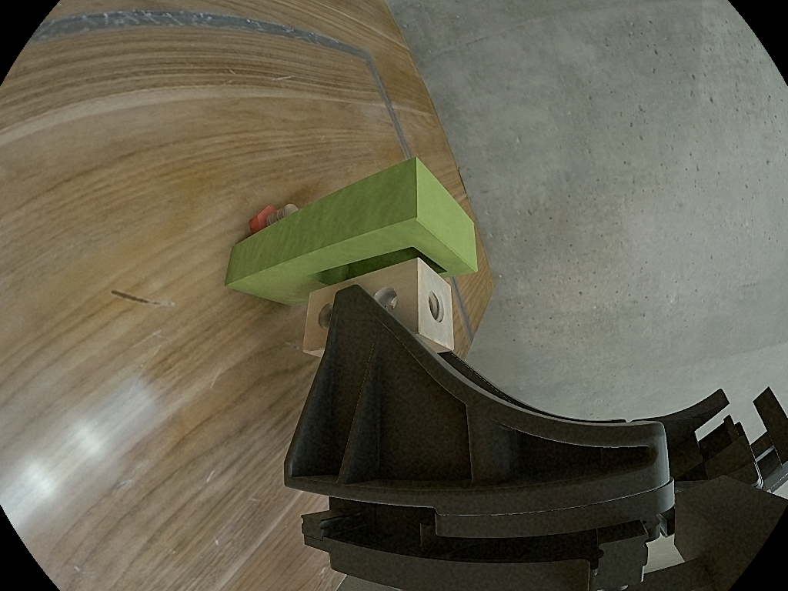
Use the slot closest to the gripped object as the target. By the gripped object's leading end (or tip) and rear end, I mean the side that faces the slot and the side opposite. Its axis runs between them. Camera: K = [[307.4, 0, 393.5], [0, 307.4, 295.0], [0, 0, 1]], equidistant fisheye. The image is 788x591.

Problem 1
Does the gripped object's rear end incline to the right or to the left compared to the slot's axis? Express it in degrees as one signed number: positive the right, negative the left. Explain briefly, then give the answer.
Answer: Leading end at (377, 288)
10 mm back along its center line: (376, 308)
If it were straight, that would be at (376, 309)
The difference has a component of 0.2 px to the left
At about 2.23 px/mm, that's 0.2 / 2.23 = 0.1 mm
Its rear end leans asin(0.1 / 10) = 1° that way, so its leading end points to the right
=> -1

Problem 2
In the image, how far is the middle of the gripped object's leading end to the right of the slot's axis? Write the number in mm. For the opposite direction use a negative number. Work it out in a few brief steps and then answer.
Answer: Leading end at (377, 288), slot at (372, 273)
Gap along the axis ≈ 7.3 mm
Pushed straight in, it lands at (377, 273)
Its miss has a component of 5.1 px to the right
Scale that way ≈ 2.14 px/mm
Offset = 5.1 / 2.14 = 2.4 mm
=> +2.4

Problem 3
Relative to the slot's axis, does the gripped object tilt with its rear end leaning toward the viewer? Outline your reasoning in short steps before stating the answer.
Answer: If it were straight, the gripped object would be seen about 73° from end-on
It's seen about 64° from end-on
Its rear end leans 73 - 64 = 9° toward the viewer, so its leading end points away from the viewer
=> yes

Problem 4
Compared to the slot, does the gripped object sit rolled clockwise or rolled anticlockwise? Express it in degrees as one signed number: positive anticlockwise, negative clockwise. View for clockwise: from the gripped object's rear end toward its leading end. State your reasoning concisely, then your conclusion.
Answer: Across its leading end, its midline runs from (330, 302) to (436, 271)
Matched to the slot, that would run from (330, 302) to (436, 271)
So it's rolled about 0°
=> 0
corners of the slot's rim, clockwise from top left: (304, 276), (412, 246), (447, 271), (346, 291)
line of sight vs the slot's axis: 70°
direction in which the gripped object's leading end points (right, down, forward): [0.02, -0.91, 0.41]
